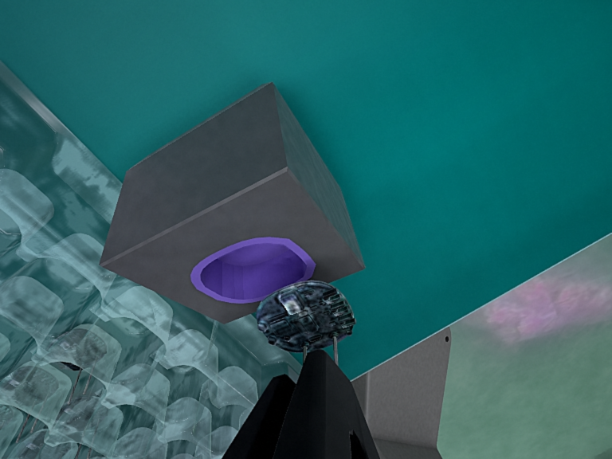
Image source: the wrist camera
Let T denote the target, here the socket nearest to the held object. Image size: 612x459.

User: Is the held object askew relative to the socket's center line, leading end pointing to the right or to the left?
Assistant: right

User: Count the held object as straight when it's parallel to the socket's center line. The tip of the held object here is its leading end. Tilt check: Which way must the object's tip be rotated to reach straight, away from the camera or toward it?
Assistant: The tip must be rotated 24° toward the camera.

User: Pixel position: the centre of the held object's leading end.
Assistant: (305, 317)

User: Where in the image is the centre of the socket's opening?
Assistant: (254, 274)

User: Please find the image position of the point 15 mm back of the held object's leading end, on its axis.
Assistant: (298, 365)

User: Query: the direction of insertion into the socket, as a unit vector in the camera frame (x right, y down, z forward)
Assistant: [-0.15, -0.76, 0.63]

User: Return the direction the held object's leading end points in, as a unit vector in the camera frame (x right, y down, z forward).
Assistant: [0.09, -0.45, 0.89]

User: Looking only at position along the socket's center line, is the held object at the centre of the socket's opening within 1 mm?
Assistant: no

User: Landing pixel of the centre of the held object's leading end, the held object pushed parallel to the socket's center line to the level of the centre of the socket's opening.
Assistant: (297, 266)
